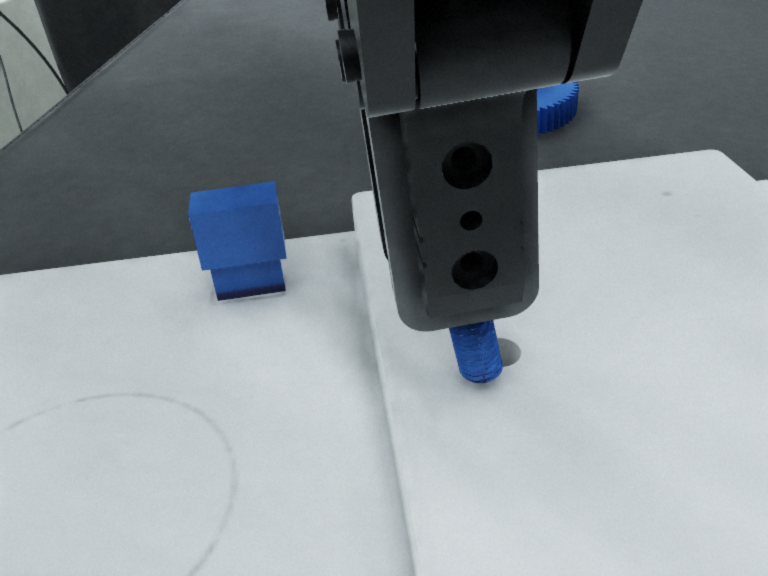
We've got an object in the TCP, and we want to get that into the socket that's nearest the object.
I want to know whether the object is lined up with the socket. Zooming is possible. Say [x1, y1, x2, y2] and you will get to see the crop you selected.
[370, 270, 540, 440]
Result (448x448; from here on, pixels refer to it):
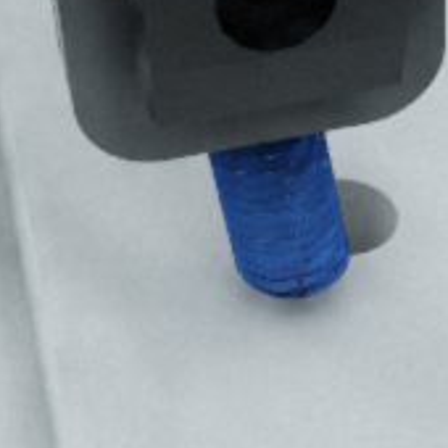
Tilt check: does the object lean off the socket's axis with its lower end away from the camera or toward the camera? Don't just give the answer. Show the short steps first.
Lower end at [293, 259]
10 mm back along its center line: [268, 159]
If it were straight, that would be at [293, 149]
The difference has a component of 8.6 px toward the camera
At about 9.01 px/mm, that's 8.6 / 9.01 = 1.0 mm
Its tail end leans asin(1.0 / 10) = 6° that way, so its lower end points away from the camera
Answer: Away
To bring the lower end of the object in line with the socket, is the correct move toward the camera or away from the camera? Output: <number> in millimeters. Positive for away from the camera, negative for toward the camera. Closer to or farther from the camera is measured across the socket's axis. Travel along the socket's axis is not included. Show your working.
Lower end at [293, 259], socket at [336, 215]
Gap along the axis ≈ 1.7 mm
Pushed straight in, it lands at [293, 277]
Its miss has a component of 63.7 px toward the camera
Scale that way ≈ 8.92 px/mm
Offset = 63.7 / 8.92 = 7.1 mm
Answer: +7.1
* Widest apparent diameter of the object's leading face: 115 px
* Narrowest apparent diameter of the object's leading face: 82 px
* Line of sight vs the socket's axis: 50°
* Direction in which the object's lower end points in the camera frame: [0.25, 0.75, 0.61]
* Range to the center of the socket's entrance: 14.9 cm
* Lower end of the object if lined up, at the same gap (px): [336, 197]
